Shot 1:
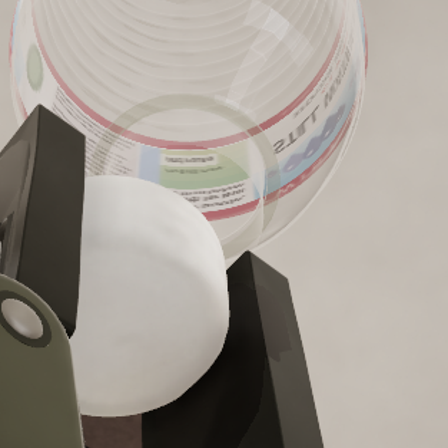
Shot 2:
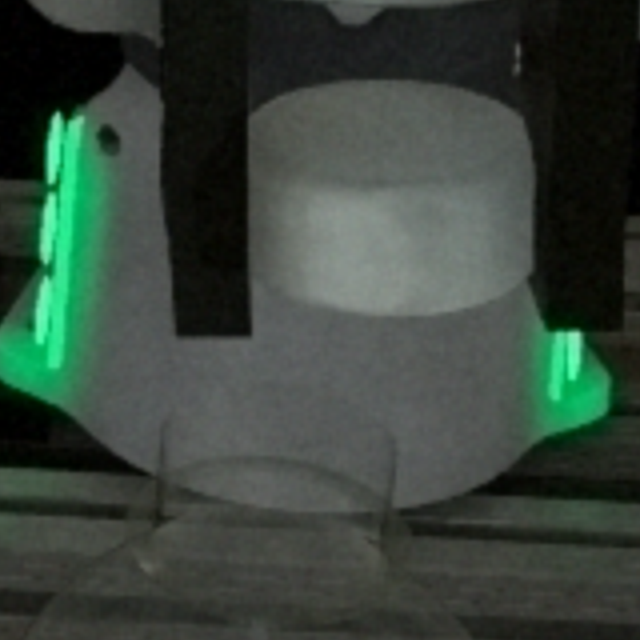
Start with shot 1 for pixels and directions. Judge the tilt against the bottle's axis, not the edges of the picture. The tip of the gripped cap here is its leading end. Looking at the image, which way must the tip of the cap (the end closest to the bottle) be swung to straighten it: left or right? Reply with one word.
right

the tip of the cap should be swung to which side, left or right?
right

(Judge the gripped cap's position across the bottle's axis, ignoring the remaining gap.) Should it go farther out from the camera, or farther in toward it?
Farther out from the camera, 1.7 mm.

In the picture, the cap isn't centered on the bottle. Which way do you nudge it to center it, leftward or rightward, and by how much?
Rightward, 8.5 mm

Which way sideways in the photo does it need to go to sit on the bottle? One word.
right

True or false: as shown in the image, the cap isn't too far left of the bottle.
False

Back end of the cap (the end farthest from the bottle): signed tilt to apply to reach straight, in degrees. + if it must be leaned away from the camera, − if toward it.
-2°

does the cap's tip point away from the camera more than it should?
no
